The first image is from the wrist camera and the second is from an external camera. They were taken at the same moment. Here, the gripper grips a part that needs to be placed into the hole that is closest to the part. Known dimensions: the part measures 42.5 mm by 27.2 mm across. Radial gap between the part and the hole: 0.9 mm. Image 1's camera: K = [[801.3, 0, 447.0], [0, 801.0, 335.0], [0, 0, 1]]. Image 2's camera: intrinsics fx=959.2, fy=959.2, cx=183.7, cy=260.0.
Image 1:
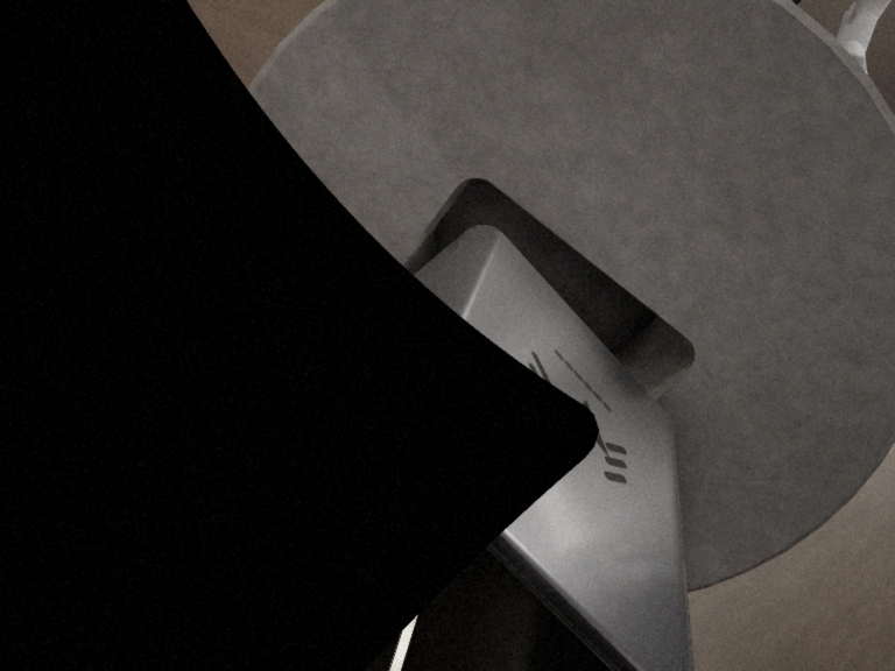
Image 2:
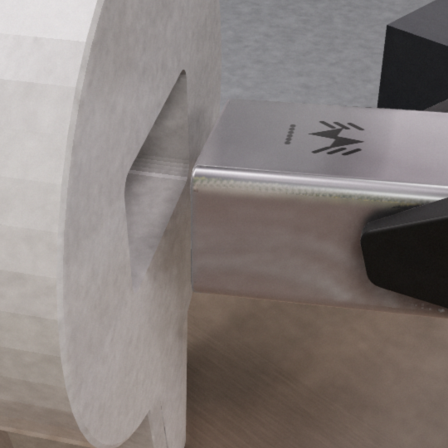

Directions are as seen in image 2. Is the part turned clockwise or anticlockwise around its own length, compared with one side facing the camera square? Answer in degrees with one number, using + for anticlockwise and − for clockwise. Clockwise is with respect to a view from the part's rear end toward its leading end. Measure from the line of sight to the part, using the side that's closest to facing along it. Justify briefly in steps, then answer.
Across its leading end, its midline runs from (209, 248) to (209, 128)
Square to the camera, that would run from (204, 255) to (215, 124)
So it's rolled about 26° anticlockwise
Final answer: 26
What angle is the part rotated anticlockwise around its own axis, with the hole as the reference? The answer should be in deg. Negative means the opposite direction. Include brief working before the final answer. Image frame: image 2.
Across its leading end, its midline runs from (209, 248) to (209, 128)
Matched to the hole, that would run from (211, 241) to (207, 134)
So it's rolled about 11° clockwise
Final answer: -11
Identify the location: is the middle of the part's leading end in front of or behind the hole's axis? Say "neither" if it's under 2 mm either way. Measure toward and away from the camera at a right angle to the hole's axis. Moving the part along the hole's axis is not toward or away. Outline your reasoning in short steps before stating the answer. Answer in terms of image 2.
Image 2: leading end at (209, 190), hole at (160, 177)
Image 1: leading end at (515, 375), hole at (530, 328)
Let g be the gap along the axis, d the offset away from image 2's camera, and s the offset downward in image 2
s ≈ 1.3 mm
In image 2 it looks 10.4 mm out along the axis: 0.97 g + 0.25 d = 10.4
In image 1 it looks 7.3 mm out along the axis: 0.44 g + 0.74 d + 0.51 s = 7.3
Solving: g = 9.9 mm, d = 3.1 mm
Final answer: behind
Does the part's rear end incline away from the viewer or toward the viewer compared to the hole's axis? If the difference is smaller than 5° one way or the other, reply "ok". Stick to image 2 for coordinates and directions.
ok
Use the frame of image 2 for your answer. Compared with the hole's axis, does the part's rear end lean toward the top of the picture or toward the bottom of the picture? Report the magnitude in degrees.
3° up
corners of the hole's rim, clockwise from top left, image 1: (471, 167), (706, 353), (581, 468), (368, 305)
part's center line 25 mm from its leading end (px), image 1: (489, 477)
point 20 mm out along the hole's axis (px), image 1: (506, 390)
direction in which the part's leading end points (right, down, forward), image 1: [0.20, -0.44, 0.88]
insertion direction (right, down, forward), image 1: [0.25, -0.42, 0.87]
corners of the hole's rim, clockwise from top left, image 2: (186, 62), (189, 174), (133, 300), (123, 181)
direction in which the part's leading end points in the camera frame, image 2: [-0.98, -0.10, 0.19]
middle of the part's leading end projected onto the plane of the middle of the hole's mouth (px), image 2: (163, 184)
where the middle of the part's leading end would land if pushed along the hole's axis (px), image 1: (527, 346)
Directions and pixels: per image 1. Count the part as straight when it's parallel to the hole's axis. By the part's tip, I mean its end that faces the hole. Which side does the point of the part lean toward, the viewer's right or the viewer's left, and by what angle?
The viewer's left, 3°
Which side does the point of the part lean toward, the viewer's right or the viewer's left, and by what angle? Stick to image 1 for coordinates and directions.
The viewer's left, 3°
